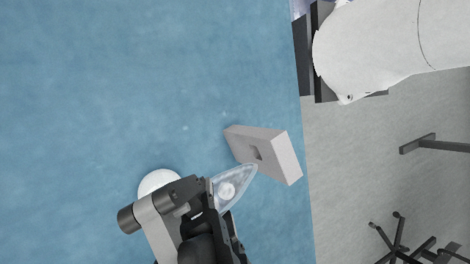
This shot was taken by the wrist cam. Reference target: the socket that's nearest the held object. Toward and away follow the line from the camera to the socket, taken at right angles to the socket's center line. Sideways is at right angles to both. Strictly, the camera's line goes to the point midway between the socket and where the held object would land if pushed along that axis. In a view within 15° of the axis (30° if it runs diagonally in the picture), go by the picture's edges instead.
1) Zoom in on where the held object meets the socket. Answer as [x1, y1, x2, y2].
[190, 120, 290, 220]
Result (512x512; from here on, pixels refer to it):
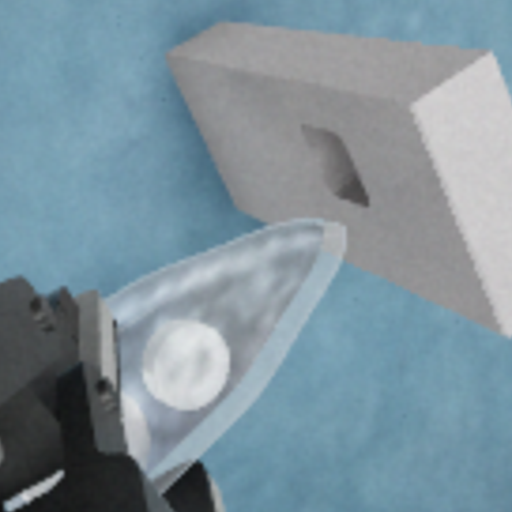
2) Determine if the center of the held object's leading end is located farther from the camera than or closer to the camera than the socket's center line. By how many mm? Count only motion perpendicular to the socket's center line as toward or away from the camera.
Hard to tell from this view: probably between 11.0 mm closer and 1.0 mm closer. A closer look or another angle would help.
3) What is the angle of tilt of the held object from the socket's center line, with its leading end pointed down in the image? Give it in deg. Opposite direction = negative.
-5
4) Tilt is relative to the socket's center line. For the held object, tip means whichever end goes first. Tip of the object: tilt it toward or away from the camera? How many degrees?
Toward, 5°
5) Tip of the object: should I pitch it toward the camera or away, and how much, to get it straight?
Toward, 5°
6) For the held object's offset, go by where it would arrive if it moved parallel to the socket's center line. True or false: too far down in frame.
True
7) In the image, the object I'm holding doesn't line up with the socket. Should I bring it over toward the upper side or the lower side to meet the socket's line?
upper
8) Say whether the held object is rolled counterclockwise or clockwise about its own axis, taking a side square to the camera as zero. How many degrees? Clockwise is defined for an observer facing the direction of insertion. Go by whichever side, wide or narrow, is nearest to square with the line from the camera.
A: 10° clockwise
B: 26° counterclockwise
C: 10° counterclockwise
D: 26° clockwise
D
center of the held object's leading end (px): (331, 225)
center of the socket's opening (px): (334, 165)
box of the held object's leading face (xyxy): [312, 214, 351, 236]
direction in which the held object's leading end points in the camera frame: [0.74, -0.51, 0.44]
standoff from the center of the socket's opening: 10.1 mm
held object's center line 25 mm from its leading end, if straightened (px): (237, 290)
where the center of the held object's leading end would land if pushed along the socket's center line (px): (367, 200)
